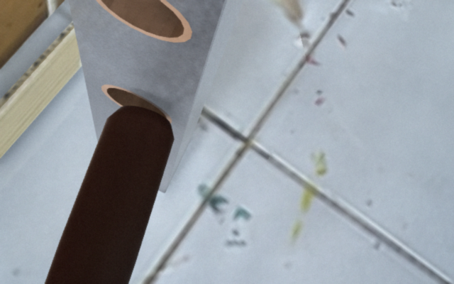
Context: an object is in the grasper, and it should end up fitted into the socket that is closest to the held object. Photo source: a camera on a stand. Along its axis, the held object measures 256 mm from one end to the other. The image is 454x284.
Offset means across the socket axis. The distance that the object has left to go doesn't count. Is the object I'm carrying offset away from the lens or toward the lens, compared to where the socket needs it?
It's offset toward the lens.
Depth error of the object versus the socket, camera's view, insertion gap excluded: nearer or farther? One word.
nearer
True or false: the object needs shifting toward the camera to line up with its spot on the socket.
False
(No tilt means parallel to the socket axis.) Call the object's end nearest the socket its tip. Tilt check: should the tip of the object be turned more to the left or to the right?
right
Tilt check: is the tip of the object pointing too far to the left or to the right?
left
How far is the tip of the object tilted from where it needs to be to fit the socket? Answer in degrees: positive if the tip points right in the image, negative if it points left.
-7°
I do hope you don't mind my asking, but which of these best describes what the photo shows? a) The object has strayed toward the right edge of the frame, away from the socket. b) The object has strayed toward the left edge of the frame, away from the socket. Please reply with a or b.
a
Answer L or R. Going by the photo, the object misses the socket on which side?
R
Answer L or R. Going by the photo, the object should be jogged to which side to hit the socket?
L
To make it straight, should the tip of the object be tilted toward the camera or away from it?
The tip should be tilted 11° toward the camera.
